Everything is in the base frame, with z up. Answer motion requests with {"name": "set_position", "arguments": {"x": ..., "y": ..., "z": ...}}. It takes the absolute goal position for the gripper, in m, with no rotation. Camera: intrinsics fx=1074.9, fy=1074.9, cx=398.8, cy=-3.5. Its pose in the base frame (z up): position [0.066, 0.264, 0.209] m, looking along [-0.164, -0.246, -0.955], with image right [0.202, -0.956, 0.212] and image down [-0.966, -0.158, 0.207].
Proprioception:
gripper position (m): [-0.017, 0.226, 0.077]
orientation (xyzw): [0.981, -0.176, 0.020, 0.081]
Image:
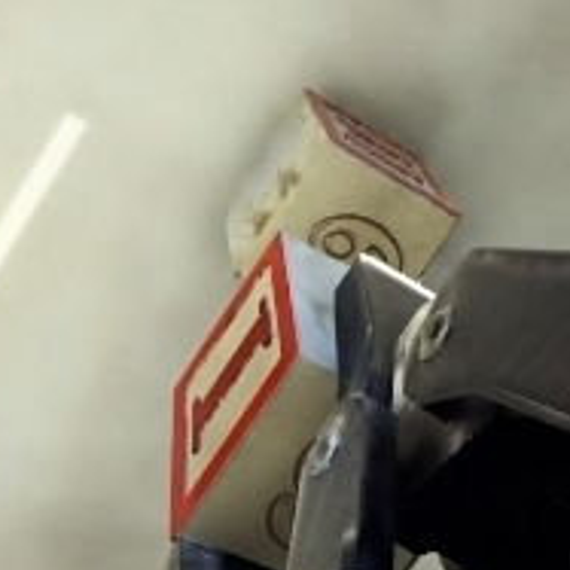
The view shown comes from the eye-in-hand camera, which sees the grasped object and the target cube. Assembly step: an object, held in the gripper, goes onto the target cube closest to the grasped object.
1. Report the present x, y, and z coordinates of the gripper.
[-0.017, 0.226, 0.077]
